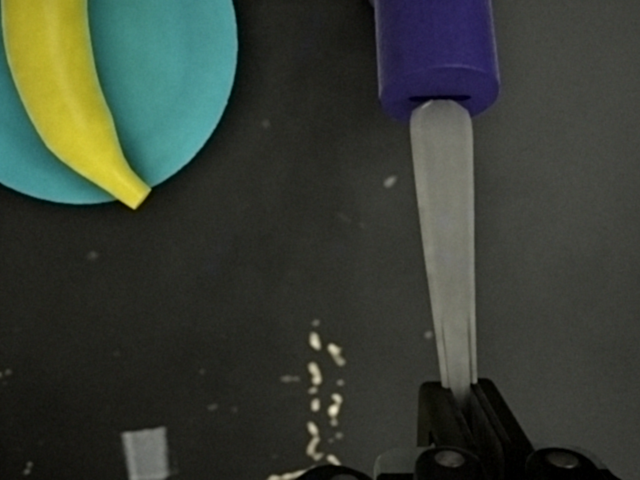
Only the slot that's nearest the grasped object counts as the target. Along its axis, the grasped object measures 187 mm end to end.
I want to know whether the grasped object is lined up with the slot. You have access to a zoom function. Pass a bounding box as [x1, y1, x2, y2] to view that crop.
[340, 60, 590, 310]
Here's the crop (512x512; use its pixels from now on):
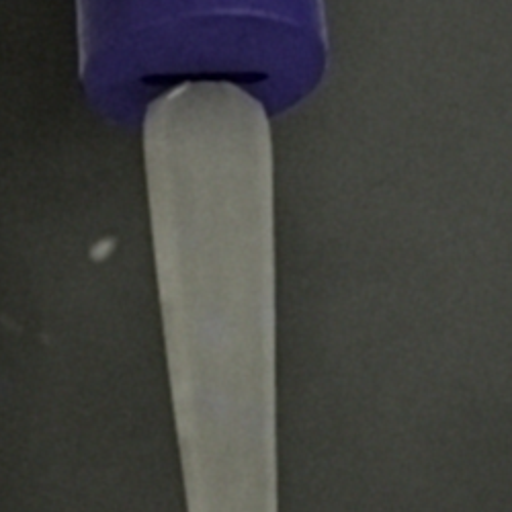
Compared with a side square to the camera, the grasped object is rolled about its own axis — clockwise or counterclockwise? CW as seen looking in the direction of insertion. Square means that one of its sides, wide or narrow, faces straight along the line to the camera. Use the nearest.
Clockwise
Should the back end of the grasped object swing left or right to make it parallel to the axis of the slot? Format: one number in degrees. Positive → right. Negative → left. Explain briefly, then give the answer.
Leading end at (203, 84)
50 mm back along its center line: (227, 463)
If it were straight, that would be at (234, 463)
The difference has a component of 6.3 px left
At about 8.68 px/mm, that's 6.3 / 8.68 = 0.7 mm
Its back end leans asin(0.7 / 50) = 1° that way, so its leading end points right
Answer: +1
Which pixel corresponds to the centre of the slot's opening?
(203, 78)
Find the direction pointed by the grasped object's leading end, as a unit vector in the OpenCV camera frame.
[0.00, -0.95, 0.31]
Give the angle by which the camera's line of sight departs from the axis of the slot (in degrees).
61 degrees
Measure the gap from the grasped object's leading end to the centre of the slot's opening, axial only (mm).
1.1 mm
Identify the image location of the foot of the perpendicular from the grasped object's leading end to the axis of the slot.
(204, 86)
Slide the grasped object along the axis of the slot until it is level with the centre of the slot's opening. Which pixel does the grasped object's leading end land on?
(203, 76)
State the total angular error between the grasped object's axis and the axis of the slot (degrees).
1 degree
